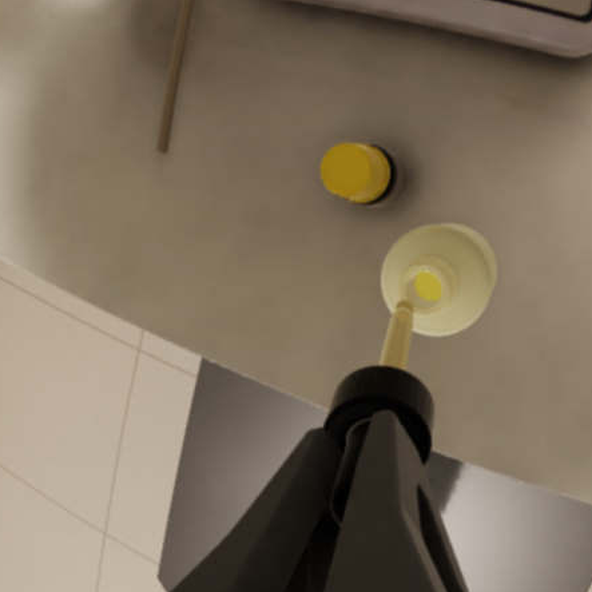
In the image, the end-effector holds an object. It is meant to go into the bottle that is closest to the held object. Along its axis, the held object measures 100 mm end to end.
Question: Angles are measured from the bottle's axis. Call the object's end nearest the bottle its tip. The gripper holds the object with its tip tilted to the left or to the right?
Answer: The tip is tilted to the left.

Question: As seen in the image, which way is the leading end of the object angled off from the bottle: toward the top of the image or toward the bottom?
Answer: top

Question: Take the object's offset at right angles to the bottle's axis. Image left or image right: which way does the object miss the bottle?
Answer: Image left

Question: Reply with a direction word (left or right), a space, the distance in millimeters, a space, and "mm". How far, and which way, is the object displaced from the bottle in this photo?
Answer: left 5.4 mm

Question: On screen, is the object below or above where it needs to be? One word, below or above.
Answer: below

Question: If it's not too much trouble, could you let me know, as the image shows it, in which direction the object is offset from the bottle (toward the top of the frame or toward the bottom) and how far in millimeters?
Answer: Toward the bottom of the frame, 4.8 mm
